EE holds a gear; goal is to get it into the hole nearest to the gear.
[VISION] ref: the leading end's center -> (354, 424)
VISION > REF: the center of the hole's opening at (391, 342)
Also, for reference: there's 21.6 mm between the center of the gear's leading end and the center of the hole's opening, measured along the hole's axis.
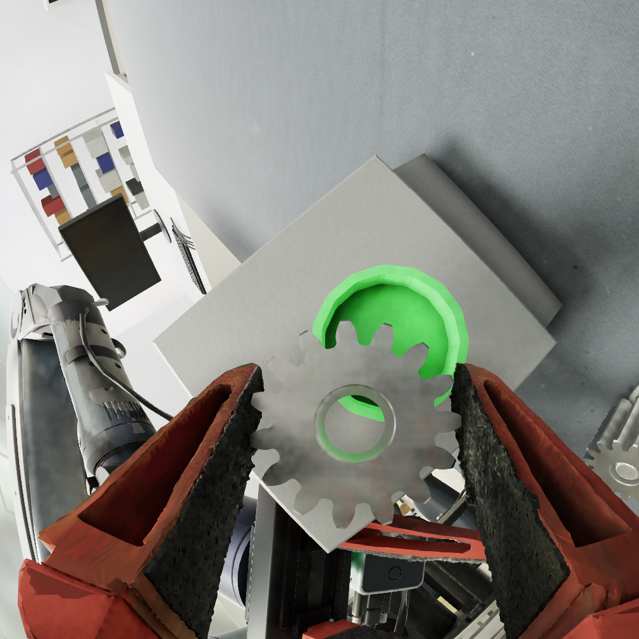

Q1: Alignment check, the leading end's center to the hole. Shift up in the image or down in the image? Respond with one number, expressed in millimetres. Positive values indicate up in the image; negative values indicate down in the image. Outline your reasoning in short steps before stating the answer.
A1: Leading end at (354, 424), hole at (391, 342)
Gap along the axis ≈ 21.6 mm
Pushed straight in, it lands at (354, 414)
Its miss has a component of 71.7 px down in the image
Scale that way ≈ 3.22 px/mm
Offset = 71.7 / 3.22 = 22.3 mm
Answer: 22.3
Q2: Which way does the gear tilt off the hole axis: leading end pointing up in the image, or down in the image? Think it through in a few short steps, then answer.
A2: Leading end at (354, 424)
20 mm back along its center line: (354, 424)
If it were straight, that would be at (355, 437)
The difference has a component of 13.4 px up in the image
At about 4.7 px/mm, that's 13.4 / 4.7 = 2.9 mm
Its back end leans asin(2.9 / 20) = 8° that way, so its leading end points down in the image
Answer: Down
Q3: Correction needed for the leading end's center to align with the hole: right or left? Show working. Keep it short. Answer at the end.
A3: Leading end at (354, 424), hole at (391, 342)
Gap along the axis ≈ 21.6 mm
Pushed straight in, it lands at (354, 414)
Its miss has a component of 37.9 px left
Scale that way ≈ 3.27 px/mm
Offset = 37.9 / 3.27 = 11.6 mm
Answer: Right
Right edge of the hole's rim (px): (459, 339)
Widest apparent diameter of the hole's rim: 138 px
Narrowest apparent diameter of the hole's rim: 137 px
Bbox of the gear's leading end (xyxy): [272, 343, 438, 504]
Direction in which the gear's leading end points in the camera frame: [0.05, 0.41, 0.91]
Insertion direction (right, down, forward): [0.04, 0.28, 0.96]
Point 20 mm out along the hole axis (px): (398, 337)
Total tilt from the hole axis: 8°
